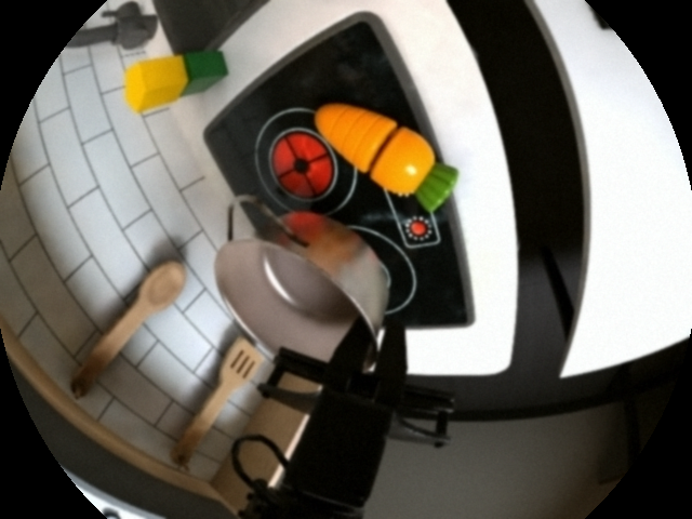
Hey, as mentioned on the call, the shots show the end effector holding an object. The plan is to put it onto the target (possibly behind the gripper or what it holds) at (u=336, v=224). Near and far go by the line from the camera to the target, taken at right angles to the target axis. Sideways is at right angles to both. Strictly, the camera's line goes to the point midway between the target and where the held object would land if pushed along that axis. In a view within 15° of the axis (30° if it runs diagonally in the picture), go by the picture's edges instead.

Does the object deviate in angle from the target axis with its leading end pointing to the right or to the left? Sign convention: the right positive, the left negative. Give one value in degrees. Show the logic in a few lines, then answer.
Leading end at (321, 274)
50 mm back along its center line: (286, 320)
If it were straight, that would be at (288, 324)
The difference has a component of 4.0 px to the left
At about 1.56 px/mm, that's 4.0 / 1.56 = 2.6 mm
Its rear end leans asin(2.6 / 50) = 3° that way, so its leading end points to the right
Answer: 3

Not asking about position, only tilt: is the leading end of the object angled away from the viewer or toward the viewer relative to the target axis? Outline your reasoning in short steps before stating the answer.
If it were straight, the object would be seen about 51° from end-on
It's seen about 48° from end-on
Its rear end leans 51 - 48 = 3° toward the viewer, so its leading end points away from the viewer
Answer: away

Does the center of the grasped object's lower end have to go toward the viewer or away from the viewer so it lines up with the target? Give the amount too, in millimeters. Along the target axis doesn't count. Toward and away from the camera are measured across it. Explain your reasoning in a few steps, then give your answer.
Leading end at (321, 274), target at (336, 224)
Gap along the axis ≈ 40.2 mm
Pushed straight on, it lands at (341, 245)
Its miss has a component of 13.9 px away from the viewer
Scale that way ≈ 0.88 px/mm
Offset = 13.9 / 0.88 = 15.8 mm
Answer: toward, 15.8 mm
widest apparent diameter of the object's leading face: 131 px
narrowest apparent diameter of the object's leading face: 90 px
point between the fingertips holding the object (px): (381, 325)
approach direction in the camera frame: [0.36, -0.60, 0.71]
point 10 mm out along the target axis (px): (331, 230)
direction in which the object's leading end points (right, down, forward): [0.38, -0.55, 0.74]
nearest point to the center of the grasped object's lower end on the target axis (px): (314, 252)
